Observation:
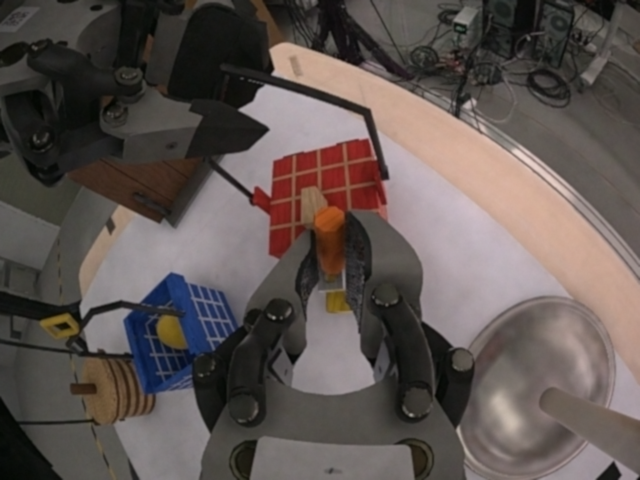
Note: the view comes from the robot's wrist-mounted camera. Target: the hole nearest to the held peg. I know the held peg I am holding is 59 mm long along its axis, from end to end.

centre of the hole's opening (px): [329, 275]
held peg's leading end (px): [334, 274]
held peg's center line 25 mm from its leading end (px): [332, 255]
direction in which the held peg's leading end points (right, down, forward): [0.08, 0.50, 0.86]
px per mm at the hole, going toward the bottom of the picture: 1.6
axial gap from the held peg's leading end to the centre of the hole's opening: 1.2 mm
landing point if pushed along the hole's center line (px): [334, 274]
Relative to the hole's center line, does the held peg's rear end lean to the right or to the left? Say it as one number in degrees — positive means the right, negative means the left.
15
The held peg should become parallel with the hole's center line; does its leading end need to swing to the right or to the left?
right
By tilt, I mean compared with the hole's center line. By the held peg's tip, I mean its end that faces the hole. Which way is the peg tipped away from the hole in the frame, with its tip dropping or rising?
dropping
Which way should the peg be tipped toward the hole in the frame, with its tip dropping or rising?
rising
